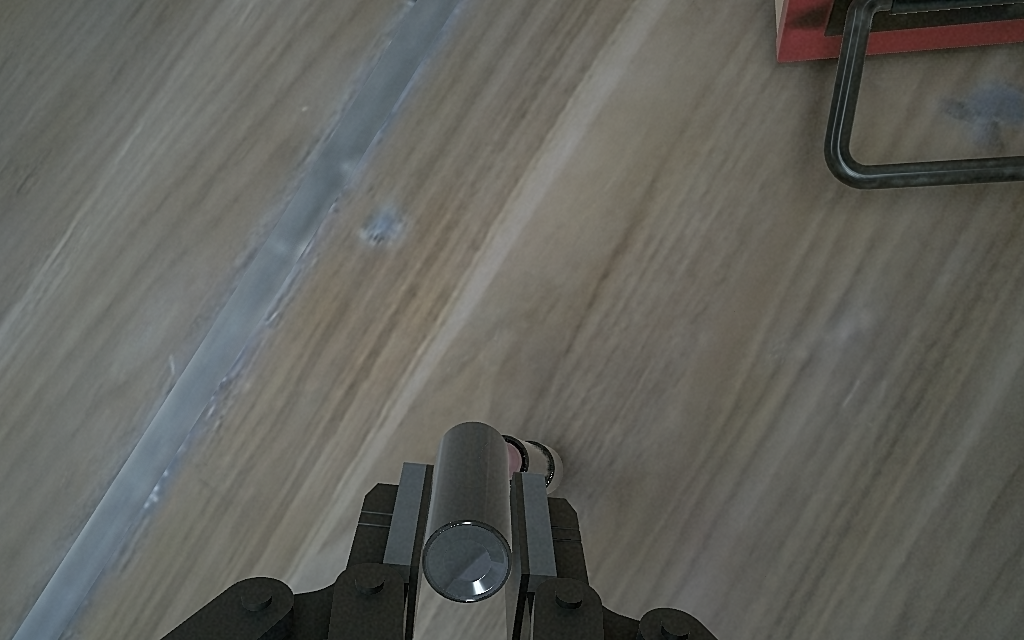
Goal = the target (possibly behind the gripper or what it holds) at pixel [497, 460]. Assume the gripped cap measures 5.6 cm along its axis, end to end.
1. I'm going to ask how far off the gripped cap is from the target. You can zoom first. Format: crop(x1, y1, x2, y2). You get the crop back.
crop(400, 380, 530, 510)
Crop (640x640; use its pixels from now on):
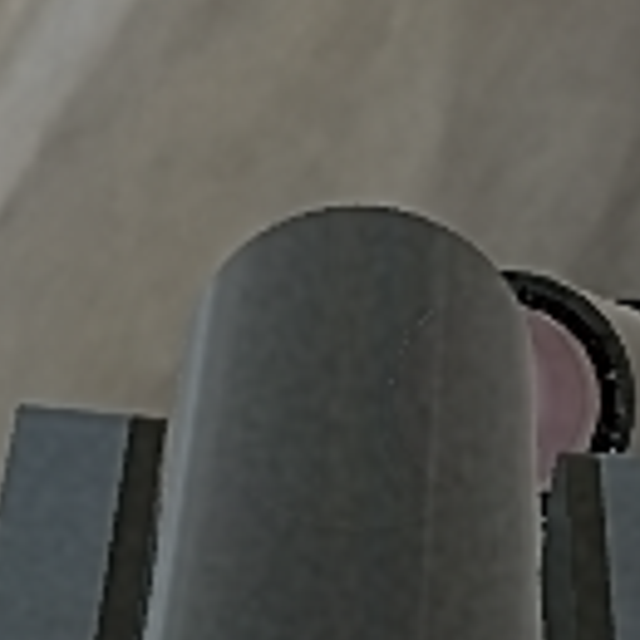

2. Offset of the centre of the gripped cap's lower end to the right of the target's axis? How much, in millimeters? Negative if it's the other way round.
0

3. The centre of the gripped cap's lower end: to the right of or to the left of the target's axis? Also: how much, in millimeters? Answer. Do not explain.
0 mm

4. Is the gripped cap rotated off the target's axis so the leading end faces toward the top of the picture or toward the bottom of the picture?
up

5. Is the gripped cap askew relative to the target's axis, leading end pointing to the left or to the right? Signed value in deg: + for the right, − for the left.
-12

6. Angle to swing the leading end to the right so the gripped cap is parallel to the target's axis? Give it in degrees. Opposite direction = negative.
12

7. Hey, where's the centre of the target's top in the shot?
(478, 396)

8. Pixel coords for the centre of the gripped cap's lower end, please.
(358, 371)

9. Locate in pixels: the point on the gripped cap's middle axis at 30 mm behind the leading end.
(345, 618)

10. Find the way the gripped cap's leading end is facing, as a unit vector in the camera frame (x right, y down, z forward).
[-0.02, -0.23, 0.97]

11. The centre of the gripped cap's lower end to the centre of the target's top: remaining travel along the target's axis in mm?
Hard to tell from nearly end-on: roughly 10 to 37 mm. A side view would help.

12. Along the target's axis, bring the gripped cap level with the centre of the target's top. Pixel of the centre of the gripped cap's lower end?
(473, 398)
